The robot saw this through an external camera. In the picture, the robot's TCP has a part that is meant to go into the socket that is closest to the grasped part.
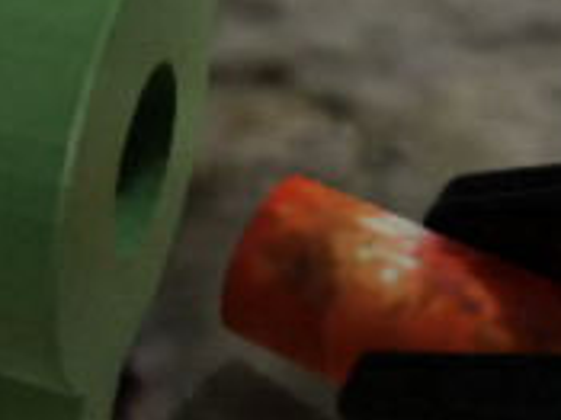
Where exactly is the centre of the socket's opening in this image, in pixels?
(146, 159)

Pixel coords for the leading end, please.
(265, 254)

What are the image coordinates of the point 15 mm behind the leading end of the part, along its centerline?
(397, 315)

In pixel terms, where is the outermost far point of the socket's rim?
(167, 167)

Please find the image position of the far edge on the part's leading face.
(291, 261)

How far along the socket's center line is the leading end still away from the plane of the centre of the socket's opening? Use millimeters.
12.7 mm

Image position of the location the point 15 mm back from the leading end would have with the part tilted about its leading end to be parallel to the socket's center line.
(409, 289)

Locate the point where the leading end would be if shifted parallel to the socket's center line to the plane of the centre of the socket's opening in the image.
(154, 227)

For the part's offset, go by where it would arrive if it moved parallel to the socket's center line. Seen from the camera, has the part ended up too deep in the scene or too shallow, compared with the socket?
Too deep

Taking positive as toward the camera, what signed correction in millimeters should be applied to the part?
+11.0 mm

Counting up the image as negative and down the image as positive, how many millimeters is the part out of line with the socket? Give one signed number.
+7.0 mm

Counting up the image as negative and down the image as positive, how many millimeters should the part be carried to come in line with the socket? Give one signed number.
-7.0 mm

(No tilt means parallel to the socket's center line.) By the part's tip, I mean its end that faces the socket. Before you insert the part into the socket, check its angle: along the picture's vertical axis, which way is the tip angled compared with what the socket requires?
Up

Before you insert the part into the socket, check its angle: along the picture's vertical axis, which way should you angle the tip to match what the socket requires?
Down

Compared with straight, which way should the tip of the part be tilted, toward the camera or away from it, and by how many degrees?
Toward the camera, 13°

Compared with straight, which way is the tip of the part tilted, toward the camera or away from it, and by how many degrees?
Away from the camera, 13°
